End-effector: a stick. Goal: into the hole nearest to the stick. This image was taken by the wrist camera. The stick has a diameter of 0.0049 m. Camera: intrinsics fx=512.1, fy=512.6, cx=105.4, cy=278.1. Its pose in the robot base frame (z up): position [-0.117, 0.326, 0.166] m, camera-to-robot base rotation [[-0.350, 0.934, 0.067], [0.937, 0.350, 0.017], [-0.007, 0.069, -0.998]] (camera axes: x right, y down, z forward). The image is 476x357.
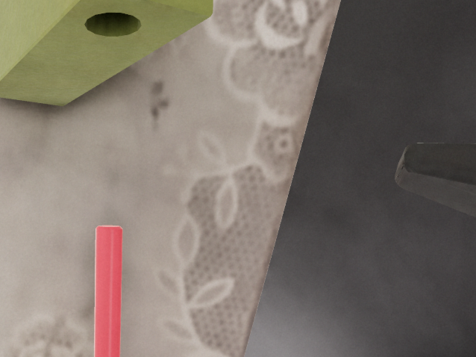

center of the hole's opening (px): [113, 25]
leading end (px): [109, 226]
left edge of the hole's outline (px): [84, 24]
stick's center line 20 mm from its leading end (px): [107, 333]
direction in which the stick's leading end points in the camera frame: [0.01, -0.99, -0.17]
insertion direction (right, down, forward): [0.01, -1.00, -0.07]
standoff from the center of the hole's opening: 33.6 mm
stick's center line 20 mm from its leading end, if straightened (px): [107, 336]
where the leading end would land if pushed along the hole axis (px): [111, 33]
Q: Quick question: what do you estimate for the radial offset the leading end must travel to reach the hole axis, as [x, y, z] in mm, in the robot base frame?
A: [-0.1, 0.2, 3.4]
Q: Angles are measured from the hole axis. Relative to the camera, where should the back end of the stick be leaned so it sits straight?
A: Toward the camera
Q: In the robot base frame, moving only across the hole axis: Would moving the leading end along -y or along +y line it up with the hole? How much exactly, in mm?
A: +y, 0.2 mm
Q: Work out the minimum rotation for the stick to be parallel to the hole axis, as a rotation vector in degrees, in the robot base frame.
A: [2, -5, 0]
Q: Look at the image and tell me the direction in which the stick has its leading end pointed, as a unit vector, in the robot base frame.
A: [-0.94, -0.33, 0.10]
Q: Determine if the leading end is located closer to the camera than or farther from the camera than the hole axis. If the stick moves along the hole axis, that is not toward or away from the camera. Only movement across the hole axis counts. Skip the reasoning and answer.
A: farther
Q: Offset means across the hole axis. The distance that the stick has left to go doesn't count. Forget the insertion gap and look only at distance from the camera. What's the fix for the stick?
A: Move it toward the camera.
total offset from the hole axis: 3.4 mm
